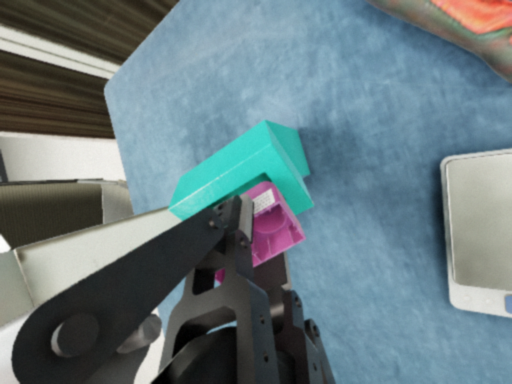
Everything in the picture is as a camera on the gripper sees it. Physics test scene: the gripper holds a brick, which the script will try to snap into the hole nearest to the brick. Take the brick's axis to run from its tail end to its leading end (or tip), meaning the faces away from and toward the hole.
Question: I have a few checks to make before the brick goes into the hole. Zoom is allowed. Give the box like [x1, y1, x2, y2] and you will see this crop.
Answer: [130, 110, 330, 310]
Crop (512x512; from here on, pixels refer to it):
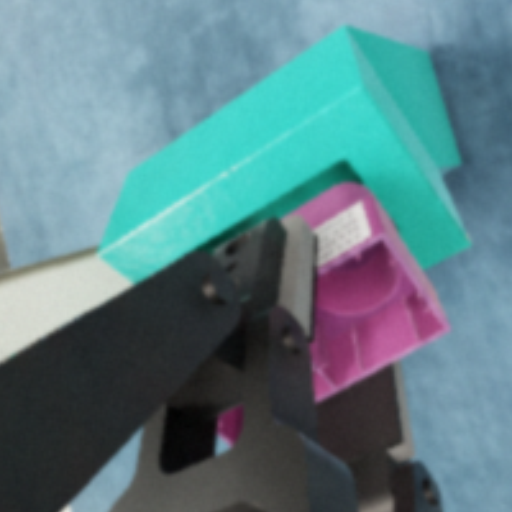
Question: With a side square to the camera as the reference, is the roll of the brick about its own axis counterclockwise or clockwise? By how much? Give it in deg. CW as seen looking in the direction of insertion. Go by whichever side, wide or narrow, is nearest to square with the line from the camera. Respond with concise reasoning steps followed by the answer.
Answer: Across its leading end, its midline runs from [212, 311] to [383, 208]
Square to the camera, that would run from [191, 268] to [397, 254]
So it's rolled about 31° counterclockwise
Final answer: Counterclockwise, 31 degrees
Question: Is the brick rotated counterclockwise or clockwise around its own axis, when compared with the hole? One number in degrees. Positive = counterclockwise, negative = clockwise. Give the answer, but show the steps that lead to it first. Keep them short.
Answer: Across its leading end, its midline runs from [212, 311] to [383, 208]
Matched to the hole, that would run from [214, 313] to [382, 206]
So it's rolled about 2° clockwise
Final answer: -2
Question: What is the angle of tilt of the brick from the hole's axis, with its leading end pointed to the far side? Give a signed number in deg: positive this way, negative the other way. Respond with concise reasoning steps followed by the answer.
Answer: If it were straight, the brick would be seen about 42° from end-on
It's seen about 32° from end-on
Its tail end leans 42 - 32 = 10° to the near side, so its leading end points to the far side
Final answer: 10
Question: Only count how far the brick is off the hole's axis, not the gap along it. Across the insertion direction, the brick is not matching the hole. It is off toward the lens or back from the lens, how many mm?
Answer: Toward the lens, 3.5 mm.
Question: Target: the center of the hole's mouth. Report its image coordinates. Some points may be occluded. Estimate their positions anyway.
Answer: [285, 248]
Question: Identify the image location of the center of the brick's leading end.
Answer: [295, 261]
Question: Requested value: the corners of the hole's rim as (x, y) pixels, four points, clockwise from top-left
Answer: [169, 263], [344, 157], [402, 232], [238, 321]
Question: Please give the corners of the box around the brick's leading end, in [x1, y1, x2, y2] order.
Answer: [182, 170, 407, 341]
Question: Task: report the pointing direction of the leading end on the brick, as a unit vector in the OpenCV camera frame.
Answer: [-0.08, -0.45, 0.89]
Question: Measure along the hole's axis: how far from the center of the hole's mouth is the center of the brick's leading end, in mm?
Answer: 10.3 mm
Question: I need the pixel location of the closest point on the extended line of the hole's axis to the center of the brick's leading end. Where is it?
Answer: [286, 271]
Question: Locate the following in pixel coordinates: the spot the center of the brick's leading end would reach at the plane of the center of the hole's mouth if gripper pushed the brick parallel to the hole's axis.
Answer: [294, 238]
